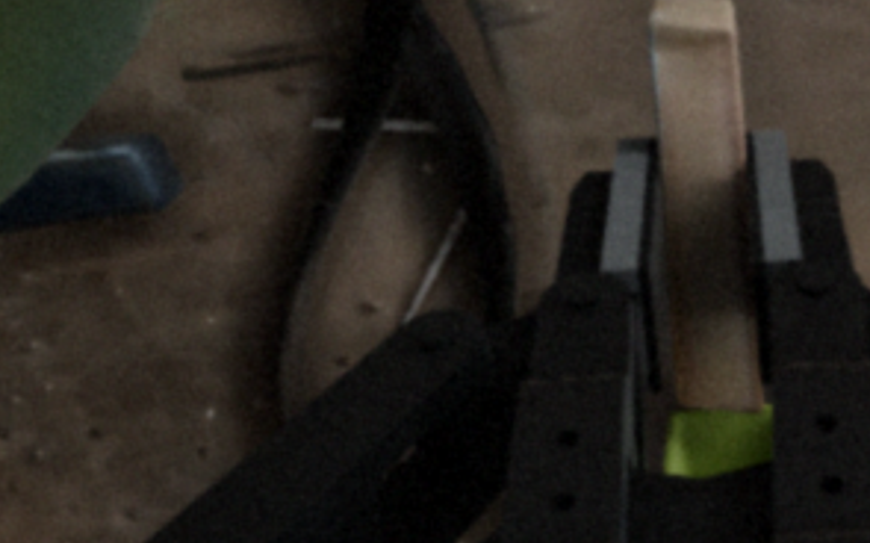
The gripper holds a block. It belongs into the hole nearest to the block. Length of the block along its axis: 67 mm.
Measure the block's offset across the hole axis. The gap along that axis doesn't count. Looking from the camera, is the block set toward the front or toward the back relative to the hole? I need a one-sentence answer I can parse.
It is set toward the back.
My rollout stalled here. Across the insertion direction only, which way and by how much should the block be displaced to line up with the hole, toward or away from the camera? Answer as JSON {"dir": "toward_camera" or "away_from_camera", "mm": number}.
{"dir": "toward_camera", "mm": 10.6}
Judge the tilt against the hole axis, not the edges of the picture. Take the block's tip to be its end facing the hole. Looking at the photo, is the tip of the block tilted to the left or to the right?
To the left.
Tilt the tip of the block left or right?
Right
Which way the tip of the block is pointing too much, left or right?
It points too much to the left.
